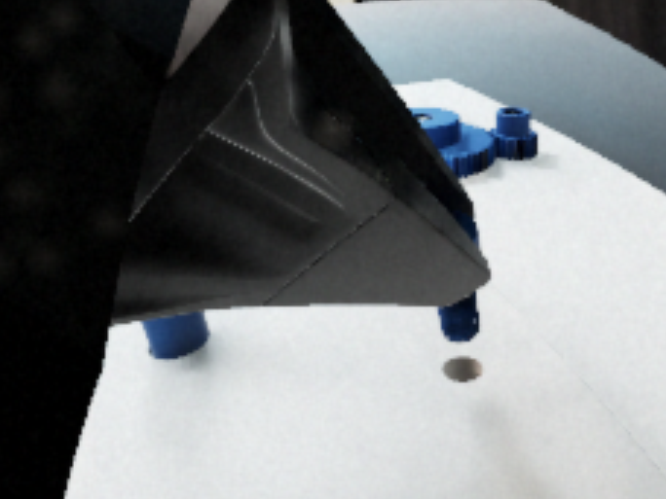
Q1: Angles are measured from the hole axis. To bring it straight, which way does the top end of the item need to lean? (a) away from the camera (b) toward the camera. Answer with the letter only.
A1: a

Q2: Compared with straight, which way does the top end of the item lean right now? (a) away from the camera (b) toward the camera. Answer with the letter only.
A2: b
